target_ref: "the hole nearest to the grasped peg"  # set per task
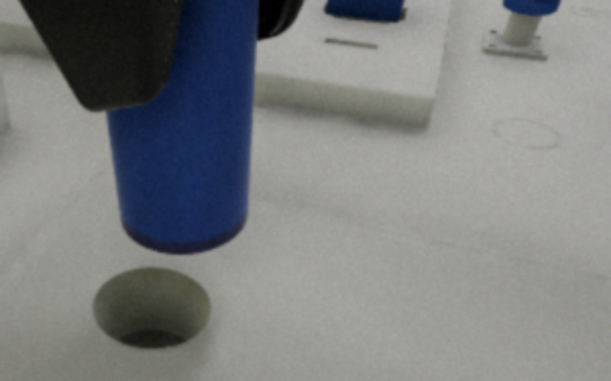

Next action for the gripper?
Swing the grasped peg's upper end 4° right and 4° away from the camera, pivoting on its leading end. Shift the grasped peg 4.0 mm left and 0.5 mm toward the camera. Then push it straight in.
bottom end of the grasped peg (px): (183, 215)
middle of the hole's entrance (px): (151, 304)
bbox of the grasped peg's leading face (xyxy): [120, 178, 247, 257]
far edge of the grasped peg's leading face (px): (183, 177)
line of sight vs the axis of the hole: 47°
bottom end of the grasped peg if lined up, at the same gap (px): (152, 216)
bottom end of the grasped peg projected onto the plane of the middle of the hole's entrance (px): (179, 303)
